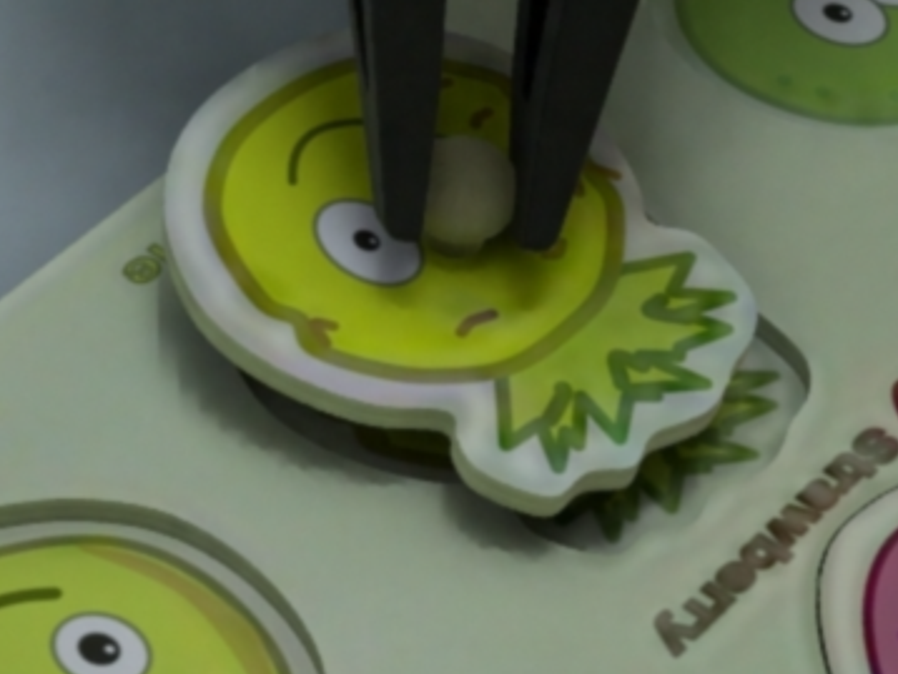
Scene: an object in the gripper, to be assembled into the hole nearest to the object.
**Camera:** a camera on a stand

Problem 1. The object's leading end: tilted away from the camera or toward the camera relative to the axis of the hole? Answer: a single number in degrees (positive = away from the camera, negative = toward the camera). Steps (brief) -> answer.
If it were straight, the object would be seen about 44° from end-on
It's seen about 38° from end-on
Its upper end leans 44 - 38 = 6° toward the camera, so its leading end points away from the camera
Answer: +6
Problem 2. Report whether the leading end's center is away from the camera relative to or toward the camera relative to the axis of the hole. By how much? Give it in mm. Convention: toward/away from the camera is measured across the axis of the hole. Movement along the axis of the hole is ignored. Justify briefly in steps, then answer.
Leading end at (454,268), hole at (512,335)
Gap along the axis ≈ 12.7 mm
Pushed straight in, it lands at (448,349)
Its miss has a component of 19.6 px toward the camera
Scale that way ≈ 6.65 px/mm
Offset = 19.6 / 6.65 = 2.9 mm
Answer: toward, 2.9 mm
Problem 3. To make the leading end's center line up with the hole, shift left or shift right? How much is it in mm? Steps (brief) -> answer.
Leading end at (454,268), hole at (512,335)
Gap along the axis ≈ 12.7 mm
Pushed straight in, it lands at (448,349)
Its miss has a component of 62.3 px left
Scale that way ≈ 9.14 px/mm
Offset = 62.3 / 9.14 = 6.8 mm
Answer: right, 6.8 mm
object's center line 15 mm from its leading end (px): (474,181)
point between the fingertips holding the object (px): (464,239)
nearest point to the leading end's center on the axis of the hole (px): (519,253)
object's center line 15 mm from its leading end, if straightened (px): (461,167)
